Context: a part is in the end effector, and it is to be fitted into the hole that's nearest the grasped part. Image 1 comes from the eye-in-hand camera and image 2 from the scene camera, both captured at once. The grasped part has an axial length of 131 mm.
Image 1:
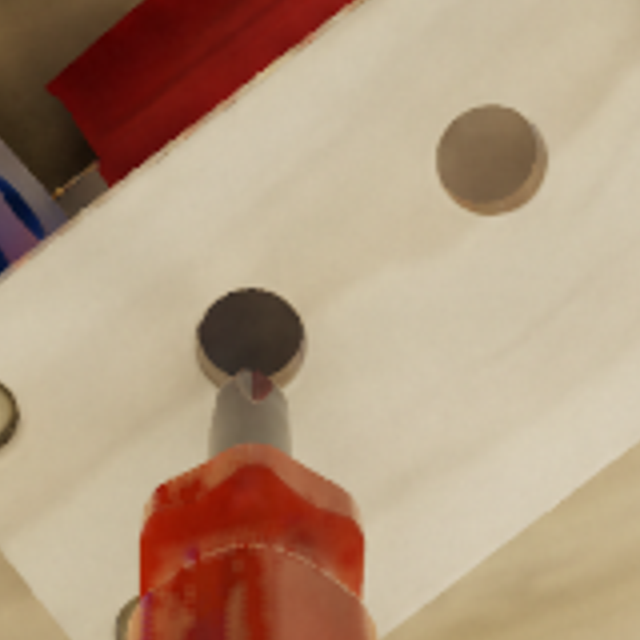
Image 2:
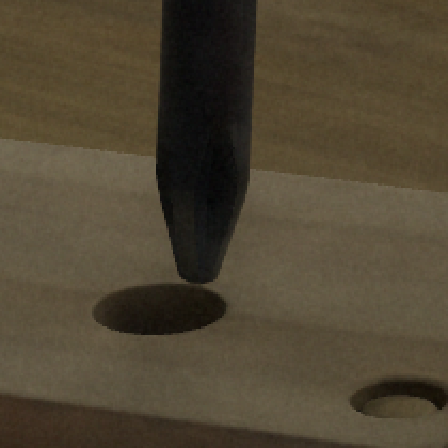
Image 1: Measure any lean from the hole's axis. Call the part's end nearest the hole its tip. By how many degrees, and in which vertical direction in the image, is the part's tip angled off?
5° up
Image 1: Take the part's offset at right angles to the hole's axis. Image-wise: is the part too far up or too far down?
Too far down
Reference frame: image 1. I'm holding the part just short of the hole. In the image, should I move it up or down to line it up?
up
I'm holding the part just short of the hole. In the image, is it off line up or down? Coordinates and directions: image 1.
down
